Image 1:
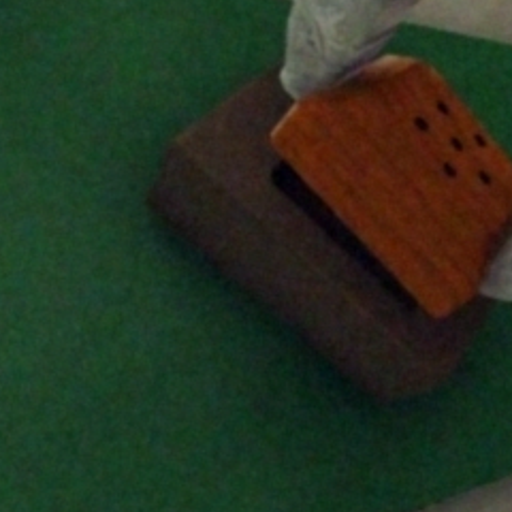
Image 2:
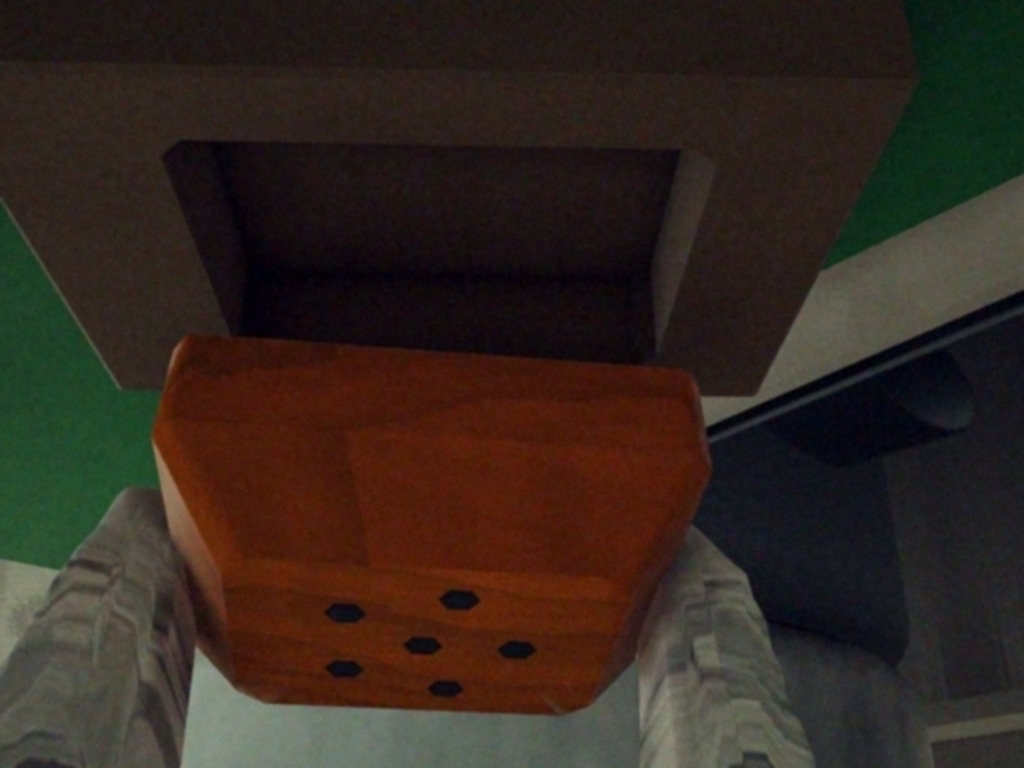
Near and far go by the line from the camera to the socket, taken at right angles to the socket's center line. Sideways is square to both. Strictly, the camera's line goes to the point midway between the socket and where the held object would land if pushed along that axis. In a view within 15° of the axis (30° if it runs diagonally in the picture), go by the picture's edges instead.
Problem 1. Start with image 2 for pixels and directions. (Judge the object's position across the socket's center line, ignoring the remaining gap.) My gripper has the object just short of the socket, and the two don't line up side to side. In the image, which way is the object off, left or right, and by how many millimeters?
Left, 1 mm
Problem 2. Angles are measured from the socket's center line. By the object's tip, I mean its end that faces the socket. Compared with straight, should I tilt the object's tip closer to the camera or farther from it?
Closer to the camera.
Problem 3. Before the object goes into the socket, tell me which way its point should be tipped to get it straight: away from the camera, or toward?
Toward
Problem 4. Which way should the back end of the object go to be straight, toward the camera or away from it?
Away from the camera, by 15°.
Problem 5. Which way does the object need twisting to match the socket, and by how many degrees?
Counterclockwise, 5°
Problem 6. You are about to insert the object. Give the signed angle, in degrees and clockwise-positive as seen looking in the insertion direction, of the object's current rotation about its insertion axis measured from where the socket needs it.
+5°
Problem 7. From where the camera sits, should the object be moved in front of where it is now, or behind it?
in front
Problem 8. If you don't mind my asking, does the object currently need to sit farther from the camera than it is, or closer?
closer
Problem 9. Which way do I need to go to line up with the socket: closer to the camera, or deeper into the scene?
Closer to the camera.
